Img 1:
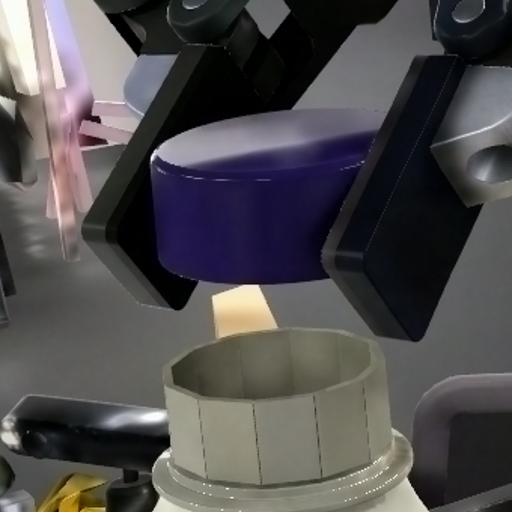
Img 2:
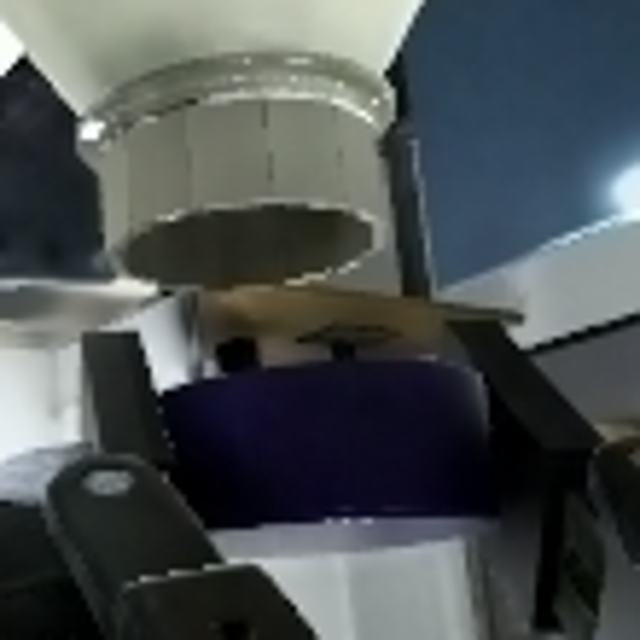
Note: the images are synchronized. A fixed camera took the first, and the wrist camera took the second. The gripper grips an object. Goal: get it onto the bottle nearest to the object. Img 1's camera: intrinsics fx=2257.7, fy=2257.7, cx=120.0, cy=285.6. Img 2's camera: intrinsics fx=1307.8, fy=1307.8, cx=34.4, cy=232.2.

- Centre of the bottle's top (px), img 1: (272, 362)
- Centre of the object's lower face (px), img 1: (292, 246)
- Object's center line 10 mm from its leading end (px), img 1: (285, 183)
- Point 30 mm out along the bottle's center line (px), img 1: (253, 177)
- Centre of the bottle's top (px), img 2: (246, 250)
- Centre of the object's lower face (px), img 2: (304, 396)
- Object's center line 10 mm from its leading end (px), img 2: (313, 480)
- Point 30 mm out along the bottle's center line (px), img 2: (270, 491)
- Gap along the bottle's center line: 19.1 mm
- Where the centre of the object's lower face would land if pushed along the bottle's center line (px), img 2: (288, 245)
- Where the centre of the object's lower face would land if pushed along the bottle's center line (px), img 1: (303, 364)

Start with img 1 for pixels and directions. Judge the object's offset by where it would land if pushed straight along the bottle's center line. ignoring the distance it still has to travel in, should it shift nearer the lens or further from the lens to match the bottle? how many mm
further from the lens, 2.1 mm

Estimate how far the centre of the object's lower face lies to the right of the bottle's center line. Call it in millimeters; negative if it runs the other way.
4.8

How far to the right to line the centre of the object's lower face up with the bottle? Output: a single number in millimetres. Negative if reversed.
-4.8
